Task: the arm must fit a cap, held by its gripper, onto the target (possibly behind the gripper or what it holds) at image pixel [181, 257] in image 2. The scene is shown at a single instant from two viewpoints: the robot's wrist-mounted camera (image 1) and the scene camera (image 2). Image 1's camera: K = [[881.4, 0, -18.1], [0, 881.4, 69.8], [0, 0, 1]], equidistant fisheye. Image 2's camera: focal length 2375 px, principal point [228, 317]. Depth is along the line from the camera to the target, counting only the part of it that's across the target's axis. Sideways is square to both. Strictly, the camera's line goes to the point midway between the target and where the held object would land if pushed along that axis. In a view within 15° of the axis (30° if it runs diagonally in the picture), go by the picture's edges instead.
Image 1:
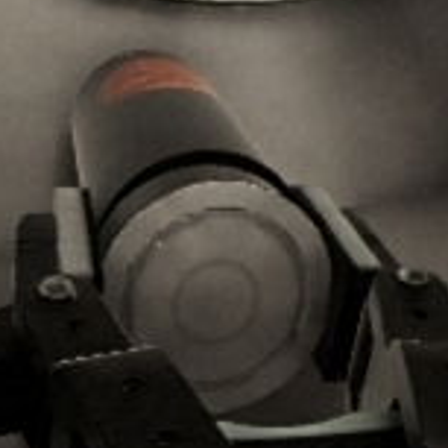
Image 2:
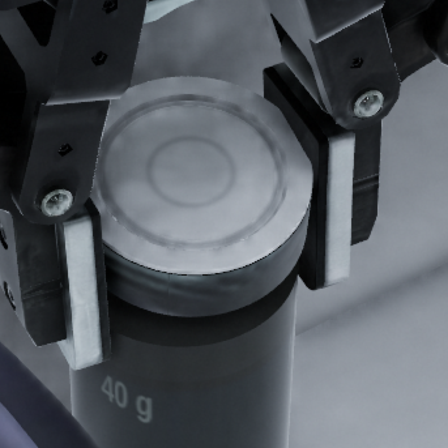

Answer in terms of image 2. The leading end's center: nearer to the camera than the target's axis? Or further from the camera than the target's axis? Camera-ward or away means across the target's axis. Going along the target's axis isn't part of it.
further
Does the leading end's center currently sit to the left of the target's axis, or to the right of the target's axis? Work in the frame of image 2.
right
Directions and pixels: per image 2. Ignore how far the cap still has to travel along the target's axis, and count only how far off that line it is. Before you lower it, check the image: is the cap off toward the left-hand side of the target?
No
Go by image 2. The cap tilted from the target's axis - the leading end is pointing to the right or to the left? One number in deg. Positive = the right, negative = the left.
-2
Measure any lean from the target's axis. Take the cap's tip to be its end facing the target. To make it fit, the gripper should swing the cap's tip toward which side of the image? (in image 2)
Right
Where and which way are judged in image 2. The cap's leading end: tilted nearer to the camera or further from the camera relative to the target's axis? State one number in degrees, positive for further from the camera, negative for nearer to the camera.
8
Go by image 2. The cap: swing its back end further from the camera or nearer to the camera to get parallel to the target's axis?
further
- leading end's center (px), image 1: [200, 277]
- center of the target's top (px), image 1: [200, 253]
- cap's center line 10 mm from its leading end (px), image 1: [212, 297]
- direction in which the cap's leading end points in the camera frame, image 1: [0.03, -0.09, 1.00]
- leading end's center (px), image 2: [187, 217]
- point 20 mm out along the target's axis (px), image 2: [181, 174]
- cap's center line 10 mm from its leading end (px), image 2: [190, 181]
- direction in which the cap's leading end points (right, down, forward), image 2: [-0.05, 0.55, 0.83]
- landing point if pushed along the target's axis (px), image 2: [187, 252]
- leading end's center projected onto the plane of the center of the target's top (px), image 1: [192, 257]
